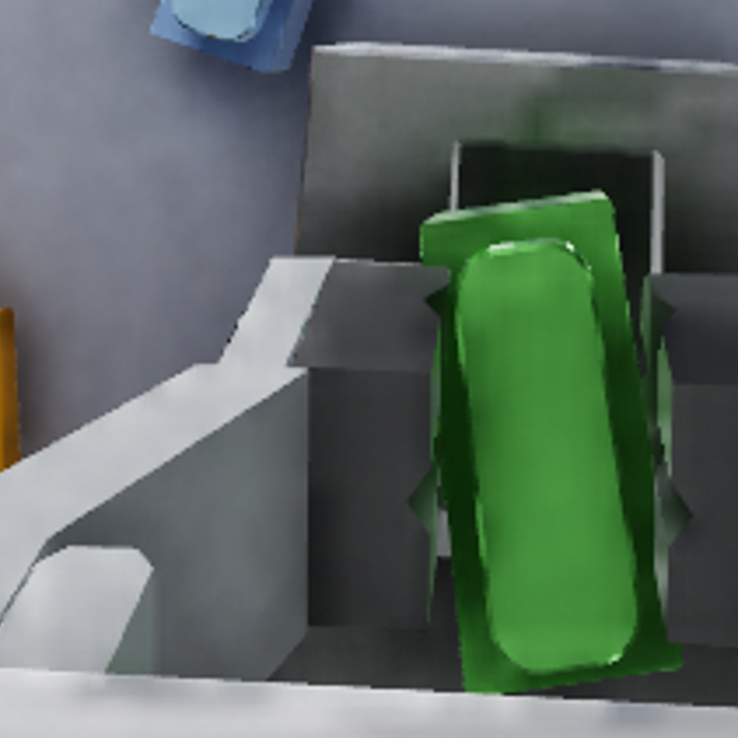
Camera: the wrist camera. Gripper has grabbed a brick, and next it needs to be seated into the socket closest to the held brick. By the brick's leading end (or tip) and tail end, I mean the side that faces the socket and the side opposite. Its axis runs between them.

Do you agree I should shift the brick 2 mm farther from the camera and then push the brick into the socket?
Not yet. That move goes the wrong way. Swing the brick's tail end 6° farther from the camera, pivoting on its leading end. Twist it 11° clockwise, as seen from its tail end. Move the brick 2 mm closer to the camera. Then guide it straight in.
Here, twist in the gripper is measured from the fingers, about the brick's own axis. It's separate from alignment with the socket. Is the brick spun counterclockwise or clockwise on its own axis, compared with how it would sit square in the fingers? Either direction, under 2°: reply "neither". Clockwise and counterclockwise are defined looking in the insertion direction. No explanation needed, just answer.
Counterclockwise
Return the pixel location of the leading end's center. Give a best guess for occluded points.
[542, 399]
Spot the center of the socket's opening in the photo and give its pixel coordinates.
[550, 345]
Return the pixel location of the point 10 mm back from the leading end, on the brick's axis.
[543, 431]
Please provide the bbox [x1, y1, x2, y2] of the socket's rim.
[429, 138, 663, 574]
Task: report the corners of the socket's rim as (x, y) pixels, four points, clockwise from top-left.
[454, 138], [663, 151], [657, 574], [429, 555]
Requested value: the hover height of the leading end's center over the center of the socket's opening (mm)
9
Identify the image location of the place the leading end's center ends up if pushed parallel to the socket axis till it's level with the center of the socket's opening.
[542, 365]
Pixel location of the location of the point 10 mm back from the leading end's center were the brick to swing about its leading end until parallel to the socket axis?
[542, 446]
